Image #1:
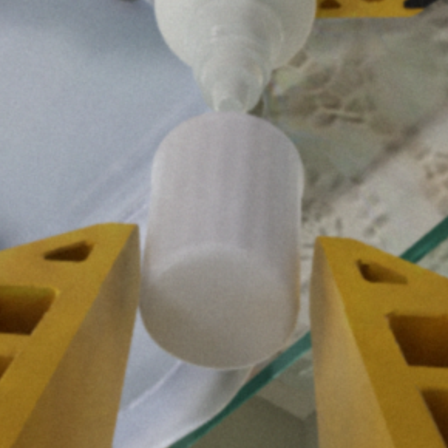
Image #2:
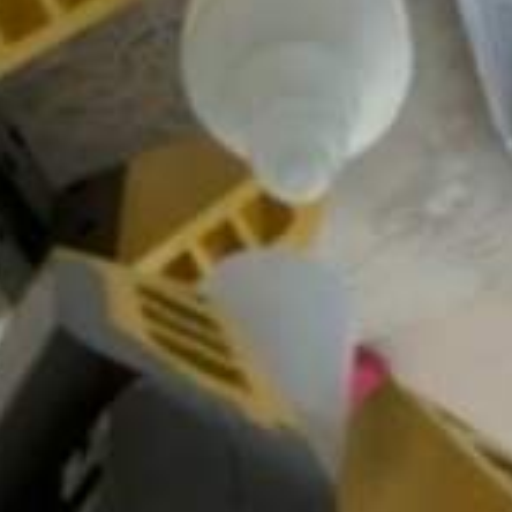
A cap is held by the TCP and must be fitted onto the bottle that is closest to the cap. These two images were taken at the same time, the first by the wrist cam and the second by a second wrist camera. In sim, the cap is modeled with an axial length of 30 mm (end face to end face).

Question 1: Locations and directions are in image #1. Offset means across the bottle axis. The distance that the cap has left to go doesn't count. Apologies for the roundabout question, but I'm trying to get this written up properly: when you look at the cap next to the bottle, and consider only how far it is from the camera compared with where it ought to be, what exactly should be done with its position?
Move it farther from the camera
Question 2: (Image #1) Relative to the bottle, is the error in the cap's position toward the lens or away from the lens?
Toward the lens
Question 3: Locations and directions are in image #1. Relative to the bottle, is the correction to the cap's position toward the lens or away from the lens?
Away from the lens
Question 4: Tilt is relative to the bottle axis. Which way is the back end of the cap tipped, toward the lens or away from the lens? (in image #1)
Toward the lens
